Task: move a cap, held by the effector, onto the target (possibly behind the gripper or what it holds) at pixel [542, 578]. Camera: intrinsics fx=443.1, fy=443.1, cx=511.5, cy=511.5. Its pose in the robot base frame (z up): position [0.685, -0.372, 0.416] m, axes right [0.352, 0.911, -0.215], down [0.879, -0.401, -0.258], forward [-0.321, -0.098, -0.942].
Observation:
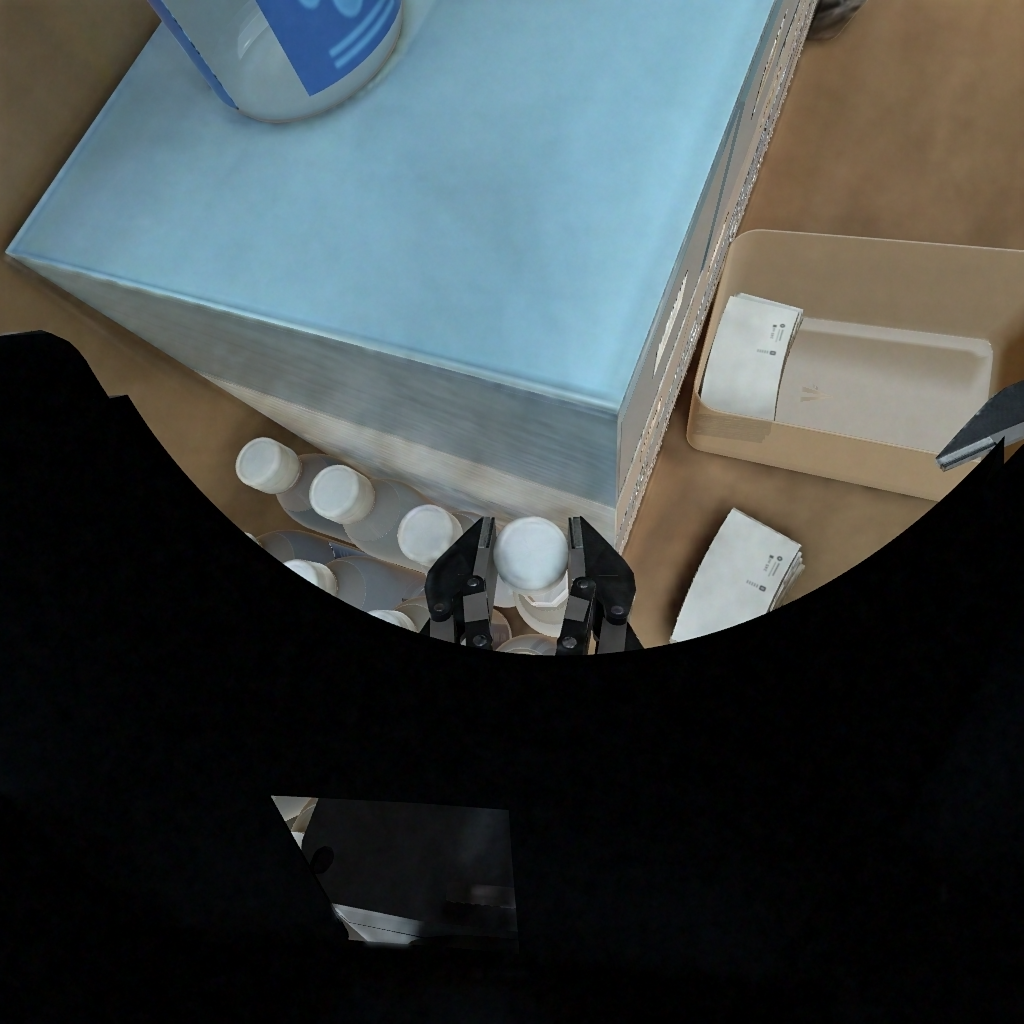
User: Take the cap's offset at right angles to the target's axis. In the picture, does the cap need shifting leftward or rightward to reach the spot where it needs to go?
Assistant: It needs shifting rightward.

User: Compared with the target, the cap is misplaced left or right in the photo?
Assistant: Left

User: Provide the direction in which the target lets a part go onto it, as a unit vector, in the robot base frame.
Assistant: [0.00, 0.00, -1.00]

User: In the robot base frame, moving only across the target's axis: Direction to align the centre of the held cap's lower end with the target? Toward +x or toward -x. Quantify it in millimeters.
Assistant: +x, 6.4 mm

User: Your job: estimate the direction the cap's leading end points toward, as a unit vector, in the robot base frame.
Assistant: [0.00, -0.15, -0.99]

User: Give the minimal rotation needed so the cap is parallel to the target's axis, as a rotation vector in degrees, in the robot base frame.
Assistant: [9, 0, 0]

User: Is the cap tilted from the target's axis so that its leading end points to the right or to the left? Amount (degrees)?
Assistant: left, 8°

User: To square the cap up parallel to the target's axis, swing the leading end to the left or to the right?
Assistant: right

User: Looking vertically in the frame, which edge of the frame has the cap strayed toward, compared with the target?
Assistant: The top edge

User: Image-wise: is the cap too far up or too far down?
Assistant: Too far up
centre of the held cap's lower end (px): [531, 560]
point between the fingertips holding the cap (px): [532, 543]
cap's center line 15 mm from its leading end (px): [530, 552]

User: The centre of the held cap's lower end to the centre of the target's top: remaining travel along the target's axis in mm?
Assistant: Can't tell exactly from nearly end-on: about 14 to 37 mm. A side view would settle it.
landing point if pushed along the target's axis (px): [538, 566]
